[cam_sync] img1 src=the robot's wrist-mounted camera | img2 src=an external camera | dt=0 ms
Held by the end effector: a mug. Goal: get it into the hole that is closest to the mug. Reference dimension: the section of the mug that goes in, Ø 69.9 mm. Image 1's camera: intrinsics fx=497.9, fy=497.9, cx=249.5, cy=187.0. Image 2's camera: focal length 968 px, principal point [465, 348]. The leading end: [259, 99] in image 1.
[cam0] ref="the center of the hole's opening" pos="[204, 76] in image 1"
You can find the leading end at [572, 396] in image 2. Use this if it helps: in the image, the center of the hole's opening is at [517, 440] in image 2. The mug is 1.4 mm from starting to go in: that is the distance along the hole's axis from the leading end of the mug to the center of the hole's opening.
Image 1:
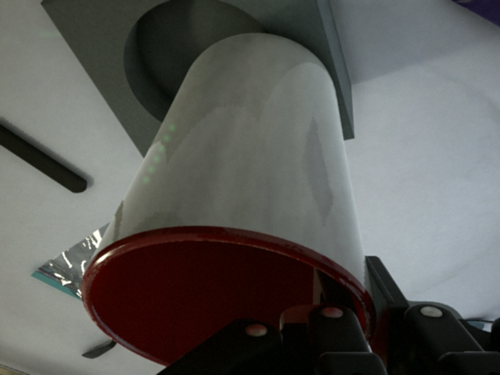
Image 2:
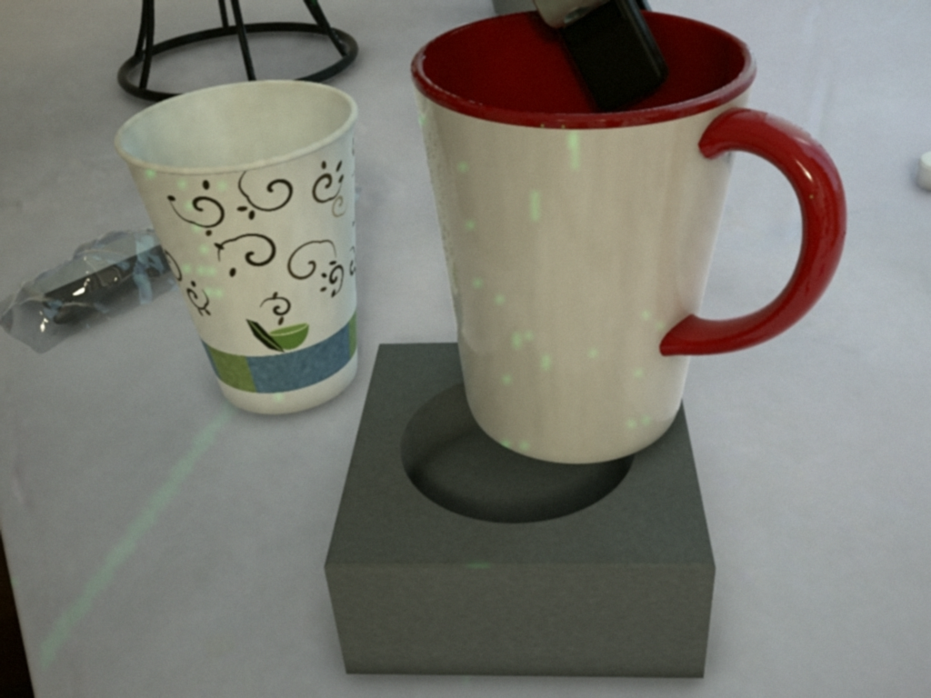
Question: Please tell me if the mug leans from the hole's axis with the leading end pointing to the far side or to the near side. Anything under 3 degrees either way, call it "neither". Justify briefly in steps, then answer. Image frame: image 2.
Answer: If it were straight, the mug would be seen about 53° from end-on
It's seen about 53° from end-on
Its back end leans 53 - 53 = 0°
Answer: neither
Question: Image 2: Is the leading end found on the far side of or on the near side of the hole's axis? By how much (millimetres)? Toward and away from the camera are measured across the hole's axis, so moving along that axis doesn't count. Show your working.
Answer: Image 2: leading end at [572, 396], hole at [517, 440]
Image 1: leading end at [259, 99], hole at [204, 76]
Let g be the gap along the axis, d the offset away from image 2's camera, and s the offset to the right in image 2
s ≈ 17.3 mm
In image 2 it looks 13.1 mm out along the axis: 0.77 g + 0.64 d - 0.02 s = 13.1
In image 1 it looks 1.9 mm out along the axis: 0.57 g - 0.51 d + 0.64 s = 1.9
Solving: g = 1.3 mm, d = 19.4 mm
Answer: Far side, 19.4 mm
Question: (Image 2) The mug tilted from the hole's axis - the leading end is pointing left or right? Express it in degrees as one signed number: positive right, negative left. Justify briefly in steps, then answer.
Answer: Leading end at [572, 396]
50 mm back along its center line: [575, 257]
If it were straight, that would be at [571, 257]
The difference has a component of 4.1 px right
At about 3.5 px/mm, that's 4.1 / 3.5 = 1.2 mm
Its back end leans asin(1.2 / 50) = 1° that way, so its leading end points left
Answer: -1
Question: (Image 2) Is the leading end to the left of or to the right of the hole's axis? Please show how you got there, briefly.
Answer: Leading end at [572, 396], hole at [517, 440]
Gap along the axis ≈ 1.4 mm
Pushed straight in, it lands at [572, 399]
Its miss has a component of 56.3 px right
Scale that way ≈ 3.24 px/mm
Offset = 56.3 / 3.24 = 17.4 mm
Answer: Right
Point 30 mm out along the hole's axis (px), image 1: [191, 118]
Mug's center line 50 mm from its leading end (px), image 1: [247, 180]
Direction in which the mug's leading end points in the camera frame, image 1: [0.10, -0.73, 0.68]
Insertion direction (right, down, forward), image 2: [0.07, 0.83, 0.56]
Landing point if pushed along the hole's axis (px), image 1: [260, 97]
